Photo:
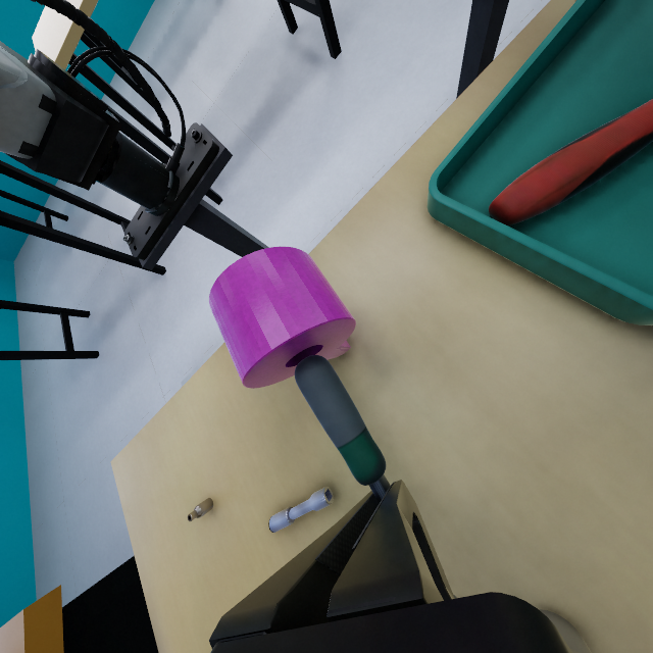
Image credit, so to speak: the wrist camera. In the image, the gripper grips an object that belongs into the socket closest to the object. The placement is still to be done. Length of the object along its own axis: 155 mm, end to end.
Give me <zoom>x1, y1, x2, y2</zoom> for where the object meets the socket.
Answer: <zoom>220, 300, 440, 520</zoom>
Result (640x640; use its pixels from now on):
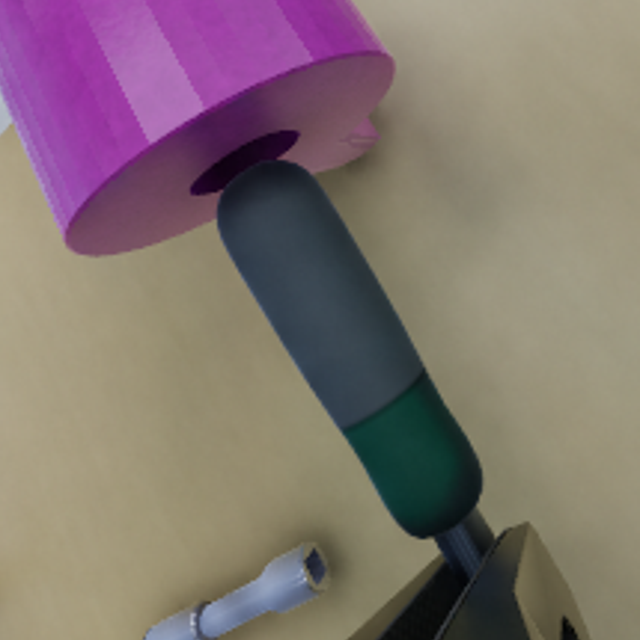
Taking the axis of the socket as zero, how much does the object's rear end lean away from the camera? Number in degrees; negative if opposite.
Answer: +1
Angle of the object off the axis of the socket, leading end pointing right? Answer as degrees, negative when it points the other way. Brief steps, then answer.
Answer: Leading end at (248, 171)
50 mm back along its center line: (385, 406)
If it were straight, that would be at (382, 409)
The difference has a component of 4.1 px right
At about 5.7 px/mm, that's 4.1 / 5.7 = 0.7 mm
Its rear end leans asin(0.7 / 50) = 1° that way, so its leading end points left
Answer: -1
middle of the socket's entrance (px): (246, 163)
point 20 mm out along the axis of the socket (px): (294, 248)
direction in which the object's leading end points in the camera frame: [-0.52, -0.80, 0.30]
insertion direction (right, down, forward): [-0.51, -0.80, 0.32]
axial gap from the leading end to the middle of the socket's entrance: 2.1 mm
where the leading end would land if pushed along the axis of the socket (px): (243, 162)
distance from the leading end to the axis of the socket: 1.7 mm
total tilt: 1°
